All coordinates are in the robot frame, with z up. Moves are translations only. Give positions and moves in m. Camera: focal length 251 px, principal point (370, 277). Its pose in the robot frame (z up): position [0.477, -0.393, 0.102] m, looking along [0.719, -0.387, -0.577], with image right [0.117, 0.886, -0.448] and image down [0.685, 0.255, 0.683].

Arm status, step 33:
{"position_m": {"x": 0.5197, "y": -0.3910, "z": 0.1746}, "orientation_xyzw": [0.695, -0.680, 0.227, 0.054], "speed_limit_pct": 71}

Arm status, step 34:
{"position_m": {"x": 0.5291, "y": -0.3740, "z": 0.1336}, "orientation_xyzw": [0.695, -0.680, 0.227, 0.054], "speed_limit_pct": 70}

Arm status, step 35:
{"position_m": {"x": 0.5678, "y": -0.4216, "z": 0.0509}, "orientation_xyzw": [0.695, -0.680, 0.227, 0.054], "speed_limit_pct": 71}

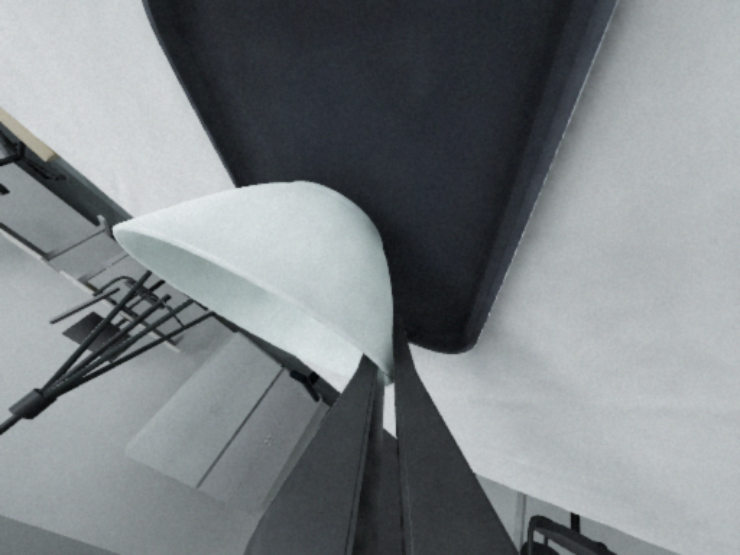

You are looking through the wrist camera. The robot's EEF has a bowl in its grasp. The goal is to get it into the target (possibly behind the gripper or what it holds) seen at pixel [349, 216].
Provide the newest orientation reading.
[0.695, -0.680, 0.227, 0.054]
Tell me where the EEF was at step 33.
{"x": 0.5197, "y": -0.3910, "z": 0.1746}
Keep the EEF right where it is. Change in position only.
{"x": 0.0000, "y": 0.0000, "z": 0.0000}
